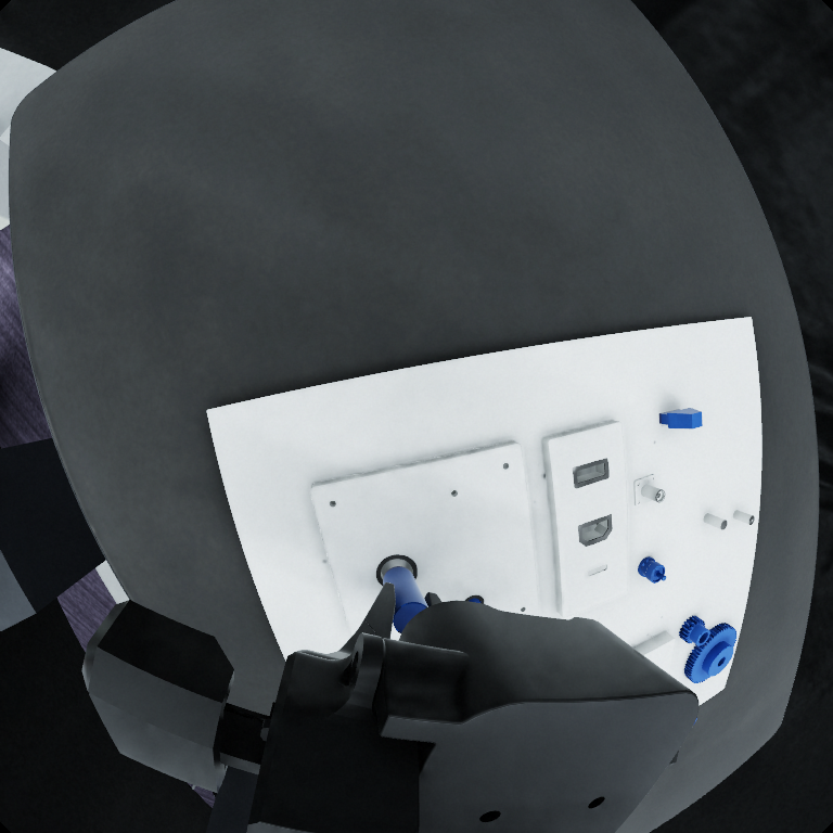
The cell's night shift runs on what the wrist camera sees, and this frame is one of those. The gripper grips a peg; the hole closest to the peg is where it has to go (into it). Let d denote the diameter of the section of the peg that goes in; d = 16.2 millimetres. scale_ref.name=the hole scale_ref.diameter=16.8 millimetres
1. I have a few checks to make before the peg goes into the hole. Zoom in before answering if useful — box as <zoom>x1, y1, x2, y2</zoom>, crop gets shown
<zoom>350, 520, 470, 640</zoom>
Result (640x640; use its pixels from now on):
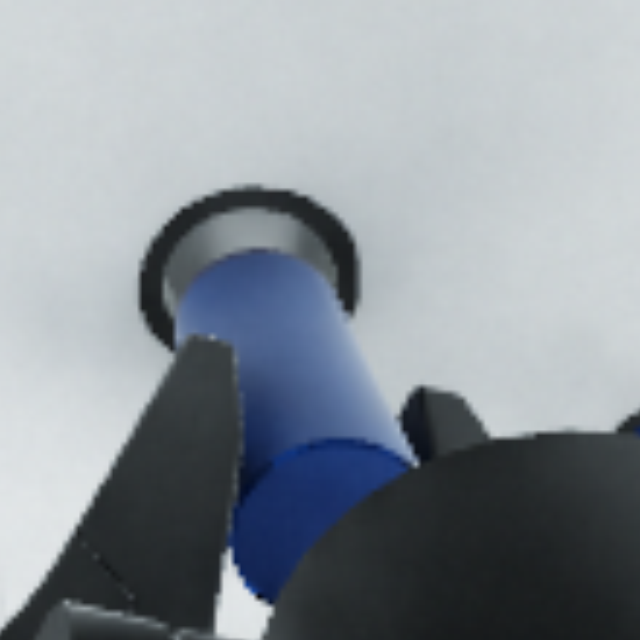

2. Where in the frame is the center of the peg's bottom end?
[257, 323]

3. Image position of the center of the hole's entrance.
[249, 285]

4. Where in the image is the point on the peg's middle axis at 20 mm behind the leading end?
[284, 395]

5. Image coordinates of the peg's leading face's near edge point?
[242, 248]

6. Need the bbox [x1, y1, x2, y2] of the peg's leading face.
[174, 247, 339, 397]

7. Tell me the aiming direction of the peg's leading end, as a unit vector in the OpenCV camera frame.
[-0.16, 0.07, 0.98]

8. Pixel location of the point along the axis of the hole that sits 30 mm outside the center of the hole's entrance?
[279, 437]

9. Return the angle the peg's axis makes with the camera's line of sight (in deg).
20.5

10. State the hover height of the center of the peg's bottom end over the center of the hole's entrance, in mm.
4.0

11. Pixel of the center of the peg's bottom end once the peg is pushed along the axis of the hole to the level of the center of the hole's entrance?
[253, 305]

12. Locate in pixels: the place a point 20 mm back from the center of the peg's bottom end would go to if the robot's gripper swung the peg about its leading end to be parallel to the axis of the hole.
[277, 424]

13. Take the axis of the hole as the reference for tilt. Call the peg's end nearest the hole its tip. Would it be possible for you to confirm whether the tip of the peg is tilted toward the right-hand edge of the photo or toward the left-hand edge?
It is tilted toward the left-hand edge.

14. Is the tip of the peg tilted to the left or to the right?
The tip is tilted to the left.

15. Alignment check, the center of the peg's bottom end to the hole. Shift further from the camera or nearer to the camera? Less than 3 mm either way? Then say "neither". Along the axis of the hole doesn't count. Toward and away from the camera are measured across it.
neither

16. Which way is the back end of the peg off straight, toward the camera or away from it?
Toward the camera, by 8.1°.

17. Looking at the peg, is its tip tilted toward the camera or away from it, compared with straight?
away

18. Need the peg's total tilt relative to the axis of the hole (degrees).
8.7
